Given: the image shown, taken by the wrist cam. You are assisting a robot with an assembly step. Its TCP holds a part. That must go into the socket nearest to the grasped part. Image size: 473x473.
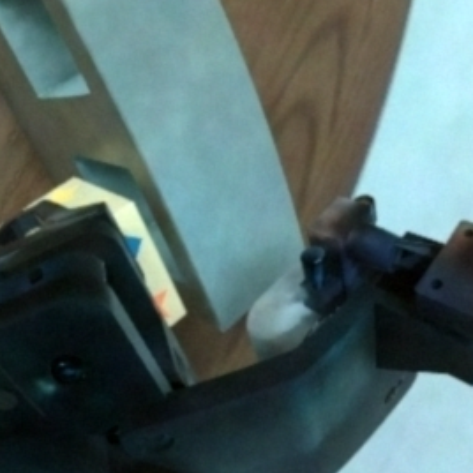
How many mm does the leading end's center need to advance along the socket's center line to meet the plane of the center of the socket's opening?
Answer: 5.5 mm
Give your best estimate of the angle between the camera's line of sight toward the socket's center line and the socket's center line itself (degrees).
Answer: 73.1
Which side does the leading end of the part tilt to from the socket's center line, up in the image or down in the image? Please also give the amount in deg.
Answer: 0.9° down
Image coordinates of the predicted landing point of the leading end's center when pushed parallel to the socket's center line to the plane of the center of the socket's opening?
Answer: [140, 232]
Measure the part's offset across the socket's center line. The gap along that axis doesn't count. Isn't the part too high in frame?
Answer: No
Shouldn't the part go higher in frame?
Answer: Yes
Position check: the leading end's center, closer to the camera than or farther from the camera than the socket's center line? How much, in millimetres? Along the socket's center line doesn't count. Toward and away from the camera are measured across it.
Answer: Unclear from this view: somewhere between 11.0 mm closer and 1.0 mm closer. A closer look or another angle would help.
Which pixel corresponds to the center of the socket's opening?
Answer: [124, 216]
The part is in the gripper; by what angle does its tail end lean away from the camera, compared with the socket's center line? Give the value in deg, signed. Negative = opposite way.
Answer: 0.6
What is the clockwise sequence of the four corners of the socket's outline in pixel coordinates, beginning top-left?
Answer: [69, 153], [129, 168], [186, 286], [121, 248]
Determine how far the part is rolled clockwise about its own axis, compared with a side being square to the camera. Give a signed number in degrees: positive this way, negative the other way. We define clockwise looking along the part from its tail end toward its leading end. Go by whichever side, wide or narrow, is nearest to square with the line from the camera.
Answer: 30.1
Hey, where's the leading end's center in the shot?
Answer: [128, 241]
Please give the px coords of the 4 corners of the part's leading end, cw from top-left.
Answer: [74, 175], [134, 200], [188, 313], [124, 268]
